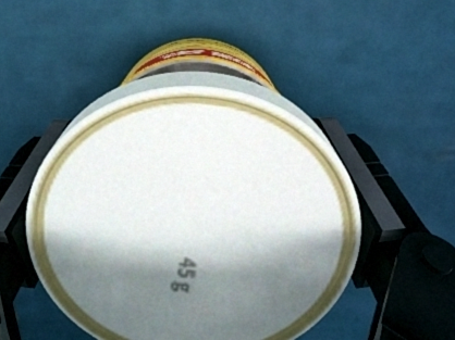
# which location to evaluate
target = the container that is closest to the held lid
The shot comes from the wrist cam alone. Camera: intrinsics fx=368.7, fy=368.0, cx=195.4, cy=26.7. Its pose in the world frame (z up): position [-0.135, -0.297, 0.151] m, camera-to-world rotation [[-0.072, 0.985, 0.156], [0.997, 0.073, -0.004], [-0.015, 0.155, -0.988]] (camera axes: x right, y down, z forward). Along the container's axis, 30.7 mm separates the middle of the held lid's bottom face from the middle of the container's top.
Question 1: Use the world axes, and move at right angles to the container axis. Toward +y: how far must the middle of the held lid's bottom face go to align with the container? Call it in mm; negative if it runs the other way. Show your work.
Move to the right ≈ 0.3 mm, along [-0.04, 1.00, 0.00]
Move away from the viewer ≈ 3.4 mm, along [1.00, 0.04, 0.00]
y: 0.3 × 1.0 + 3.4 × 0.04 = 0.4 mm
Answer: +0.4

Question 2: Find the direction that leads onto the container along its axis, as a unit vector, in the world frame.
[0.00, 0.00, -1.00]

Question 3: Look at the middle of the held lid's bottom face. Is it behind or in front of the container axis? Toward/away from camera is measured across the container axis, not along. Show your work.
Leading end at (193, 213), container at (195, 162)
Gap along the axis ≈ 30.7 mm
Pushed straight on, it lands at (195, 152)
Its miss has a component of 9.7 px toward the viewer
Scale that way ≈ 2.81 px/mm
Offset = 9.7 / 2.81 = 3.5 mm
Answer: In front

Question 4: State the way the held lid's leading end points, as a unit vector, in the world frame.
[-0.09, 0.00, -1.00]

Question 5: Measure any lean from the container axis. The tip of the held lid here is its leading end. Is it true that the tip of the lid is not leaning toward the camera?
No

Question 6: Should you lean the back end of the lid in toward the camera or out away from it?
toward

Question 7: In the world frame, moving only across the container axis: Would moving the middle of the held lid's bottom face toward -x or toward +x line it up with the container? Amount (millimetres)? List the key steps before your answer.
Move to the right ≈ 0.3 mm, along [-0.04, 1.00, 0.00]
Move away from the viewer ≈ 3.4 mm, along [1.00, 0.04, 0.00]
x: 0.3 × -0.04 + 3.4 × 1.0 = 3.4 mm
Answer: 3.4 mm +x

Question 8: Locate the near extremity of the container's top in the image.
(199, 56)

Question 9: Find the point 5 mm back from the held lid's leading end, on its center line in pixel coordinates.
(192, 229)

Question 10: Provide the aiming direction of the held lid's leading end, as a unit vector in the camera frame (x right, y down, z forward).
[0.02, -0.24, 0.97]
